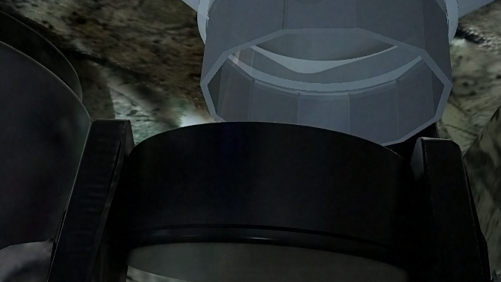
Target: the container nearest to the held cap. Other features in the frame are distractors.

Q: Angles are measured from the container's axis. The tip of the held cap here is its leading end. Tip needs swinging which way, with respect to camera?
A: Away from the camera.

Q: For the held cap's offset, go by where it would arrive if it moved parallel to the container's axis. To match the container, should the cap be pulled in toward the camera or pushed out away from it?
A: Pulled in

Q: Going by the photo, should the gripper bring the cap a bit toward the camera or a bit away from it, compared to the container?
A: A bit toward the camera, 3 mm.

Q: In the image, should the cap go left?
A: No

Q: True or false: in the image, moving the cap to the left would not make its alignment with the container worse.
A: False
